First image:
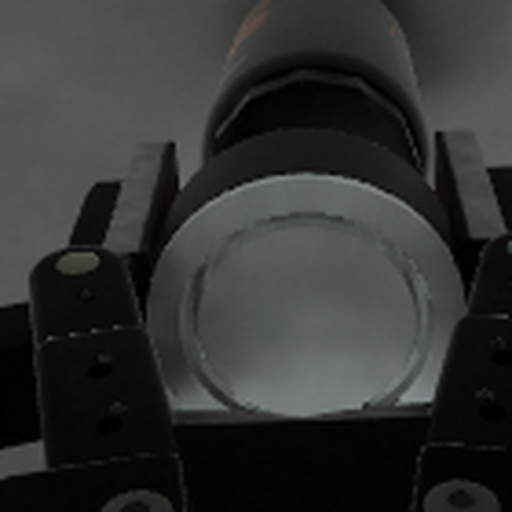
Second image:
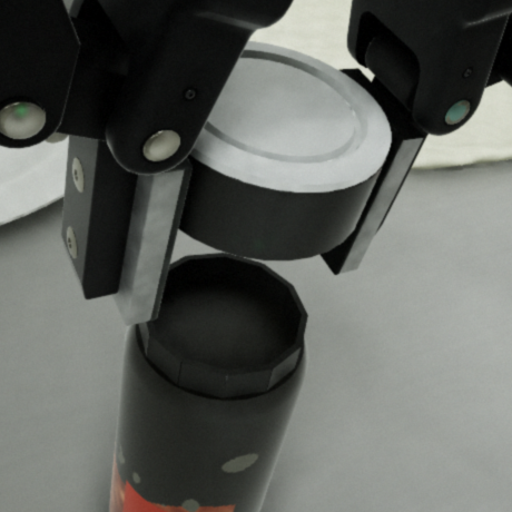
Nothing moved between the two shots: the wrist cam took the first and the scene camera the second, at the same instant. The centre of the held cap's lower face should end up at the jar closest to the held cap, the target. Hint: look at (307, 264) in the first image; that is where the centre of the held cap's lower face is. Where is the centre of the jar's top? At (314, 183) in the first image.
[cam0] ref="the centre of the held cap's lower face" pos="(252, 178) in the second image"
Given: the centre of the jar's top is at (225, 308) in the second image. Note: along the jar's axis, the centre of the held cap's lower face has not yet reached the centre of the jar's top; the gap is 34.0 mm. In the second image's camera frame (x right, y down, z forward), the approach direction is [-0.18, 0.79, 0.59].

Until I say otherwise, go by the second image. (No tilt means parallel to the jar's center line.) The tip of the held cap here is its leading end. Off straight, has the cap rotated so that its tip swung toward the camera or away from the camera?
Away from the camera
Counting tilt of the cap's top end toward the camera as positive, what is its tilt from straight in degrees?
4°
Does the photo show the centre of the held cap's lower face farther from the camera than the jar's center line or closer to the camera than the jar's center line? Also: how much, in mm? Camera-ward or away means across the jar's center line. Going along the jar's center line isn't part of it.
0 mm
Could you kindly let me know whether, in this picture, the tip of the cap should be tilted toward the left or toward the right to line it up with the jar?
The tip should be tilted toward the right.
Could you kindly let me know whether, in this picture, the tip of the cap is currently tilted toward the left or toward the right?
The tip is tilted toward the left.
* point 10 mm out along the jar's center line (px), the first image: (313, 203)
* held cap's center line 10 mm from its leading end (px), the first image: (306, 299)
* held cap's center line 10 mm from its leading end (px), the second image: (265, 134)
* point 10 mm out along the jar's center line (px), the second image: (233, 273)
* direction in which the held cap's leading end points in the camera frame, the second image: [-0.23, 0.73, 0.64]
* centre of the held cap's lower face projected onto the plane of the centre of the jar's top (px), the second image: (224, 309)
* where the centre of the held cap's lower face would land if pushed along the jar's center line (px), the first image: (311, 184)
